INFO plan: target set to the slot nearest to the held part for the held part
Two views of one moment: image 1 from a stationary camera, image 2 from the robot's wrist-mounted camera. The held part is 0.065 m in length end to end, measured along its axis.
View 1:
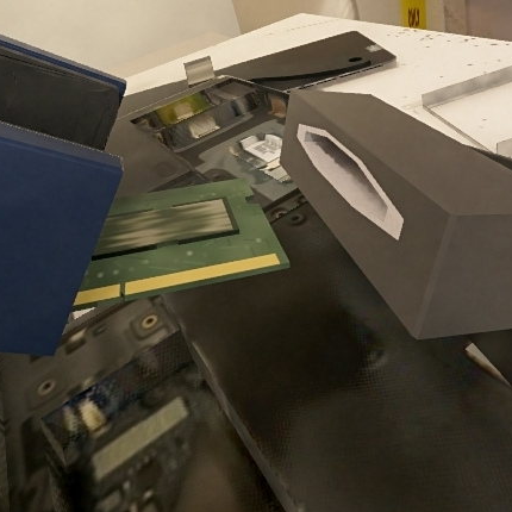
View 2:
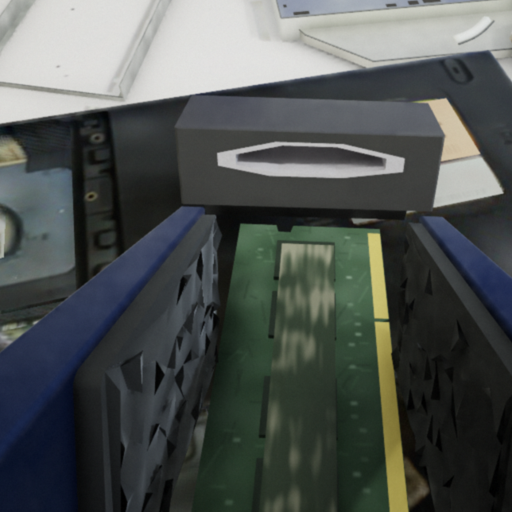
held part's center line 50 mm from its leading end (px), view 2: [302, 460]
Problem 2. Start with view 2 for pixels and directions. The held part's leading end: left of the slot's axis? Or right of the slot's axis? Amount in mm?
left, 0.2 mm
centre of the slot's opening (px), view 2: [311, 160]
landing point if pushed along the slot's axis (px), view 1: [328, 213]
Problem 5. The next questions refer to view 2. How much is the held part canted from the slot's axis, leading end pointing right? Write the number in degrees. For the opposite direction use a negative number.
+1
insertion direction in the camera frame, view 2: [0.00, -0.52, 0.85]
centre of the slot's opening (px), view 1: [338, 166]
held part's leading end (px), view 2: [310, 228]
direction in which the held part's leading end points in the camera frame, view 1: [0.97, -0.14, 0.21]
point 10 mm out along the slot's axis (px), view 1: [286, 166]
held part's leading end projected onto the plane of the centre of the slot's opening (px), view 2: [310, 198]
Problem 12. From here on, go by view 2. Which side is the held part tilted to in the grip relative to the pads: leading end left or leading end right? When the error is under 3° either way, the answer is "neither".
neither
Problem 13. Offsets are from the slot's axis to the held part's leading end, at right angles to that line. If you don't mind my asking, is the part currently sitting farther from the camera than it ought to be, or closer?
farther
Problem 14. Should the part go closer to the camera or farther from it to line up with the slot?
Closer
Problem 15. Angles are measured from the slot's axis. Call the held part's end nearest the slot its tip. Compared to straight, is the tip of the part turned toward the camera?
Yes
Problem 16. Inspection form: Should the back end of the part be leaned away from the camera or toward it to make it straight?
The back end should be leaned 10° toward the camera.
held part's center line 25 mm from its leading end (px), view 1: [119, 241]
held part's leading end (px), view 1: [263, 215]
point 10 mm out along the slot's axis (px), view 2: [311, 181]
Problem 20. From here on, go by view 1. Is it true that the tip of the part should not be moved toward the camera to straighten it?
Yes
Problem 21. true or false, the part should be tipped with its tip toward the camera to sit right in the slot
false
